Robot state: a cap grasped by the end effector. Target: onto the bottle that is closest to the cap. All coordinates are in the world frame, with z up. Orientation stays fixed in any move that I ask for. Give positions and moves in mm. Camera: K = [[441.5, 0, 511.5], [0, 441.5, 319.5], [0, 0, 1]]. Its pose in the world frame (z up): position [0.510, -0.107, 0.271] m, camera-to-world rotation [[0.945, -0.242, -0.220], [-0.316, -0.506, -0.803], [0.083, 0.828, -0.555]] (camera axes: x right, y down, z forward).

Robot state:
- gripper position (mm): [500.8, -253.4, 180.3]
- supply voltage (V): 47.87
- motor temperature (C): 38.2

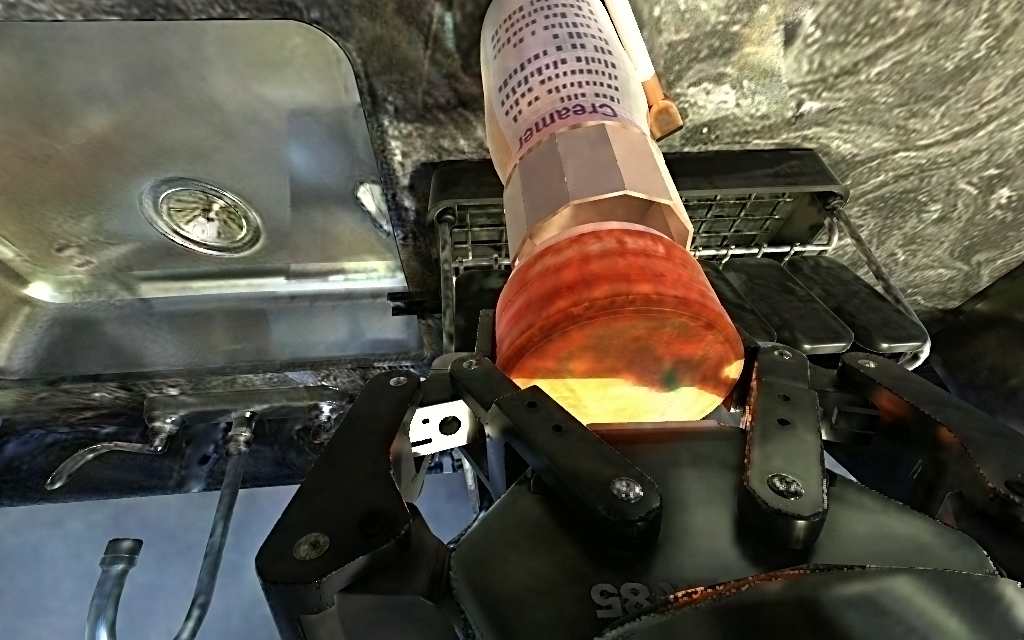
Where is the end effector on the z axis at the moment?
180.3
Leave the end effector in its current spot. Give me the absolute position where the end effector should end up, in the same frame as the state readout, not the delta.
[500.8, -253.4, 180.3]
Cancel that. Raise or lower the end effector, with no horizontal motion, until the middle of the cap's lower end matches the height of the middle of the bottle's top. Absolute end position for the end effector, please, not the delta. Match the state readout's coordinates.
[500.8, -253.4, 167.4]
